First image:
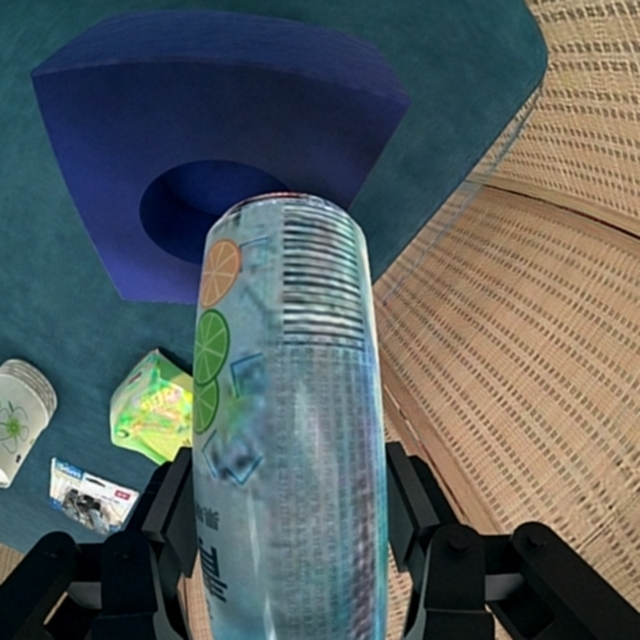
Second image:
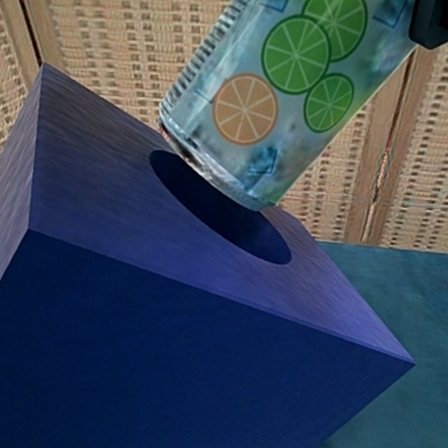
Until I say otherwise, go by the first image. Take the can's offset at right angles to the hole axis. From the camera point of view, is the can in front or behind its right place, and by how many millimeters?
Behind, 2 mm

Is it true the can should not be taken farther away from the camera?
Yes

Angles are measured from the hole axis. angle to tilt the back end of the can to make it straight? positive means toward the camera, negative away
+4°

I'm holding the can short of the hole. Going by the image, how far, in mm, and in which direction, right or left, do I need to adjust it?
24 mm, left
